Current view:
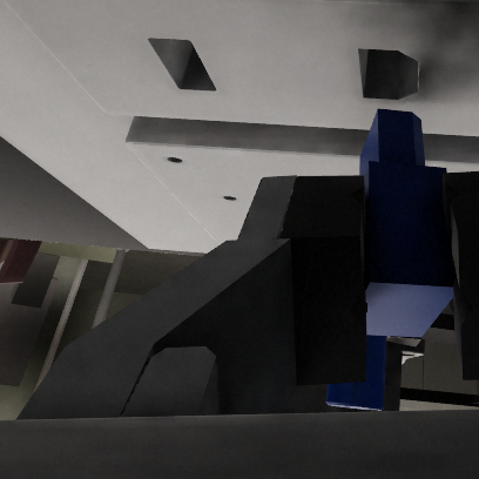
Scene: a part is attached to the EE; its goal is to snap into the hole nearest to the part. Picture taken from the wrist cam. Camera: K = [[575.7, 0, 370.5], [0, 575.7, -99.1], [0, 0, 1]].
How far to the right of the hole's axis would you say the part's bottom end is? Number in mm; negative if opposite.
+0.7

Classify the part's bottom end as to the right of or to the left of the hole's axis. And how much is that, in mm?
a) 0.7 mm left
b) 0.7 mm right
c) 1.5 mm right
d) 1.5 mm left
b

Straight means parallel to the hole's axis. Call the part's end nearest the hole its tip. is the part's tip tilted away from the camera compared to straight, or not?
yes

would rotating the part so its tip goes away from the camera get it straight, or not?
no

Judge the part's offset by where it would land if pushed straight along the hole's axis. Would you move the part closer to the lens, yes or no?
Yes

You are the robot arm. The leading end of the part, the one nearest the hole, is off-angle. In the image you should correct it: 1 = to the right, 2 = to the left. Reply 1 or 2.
1

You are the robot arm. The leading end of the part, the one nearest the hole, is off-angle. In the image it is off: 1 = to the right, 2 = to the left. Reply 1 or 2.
2
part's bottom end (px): (390, 136)
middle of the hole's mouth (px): (389, 76)
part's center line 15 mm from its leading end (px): (394, 226)
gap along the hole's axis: 7.5 mm
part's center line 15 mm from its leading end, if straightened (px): (385, 231)
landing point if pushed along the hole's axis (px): (392, 95)
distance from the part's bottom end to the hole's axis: 7.5 mm
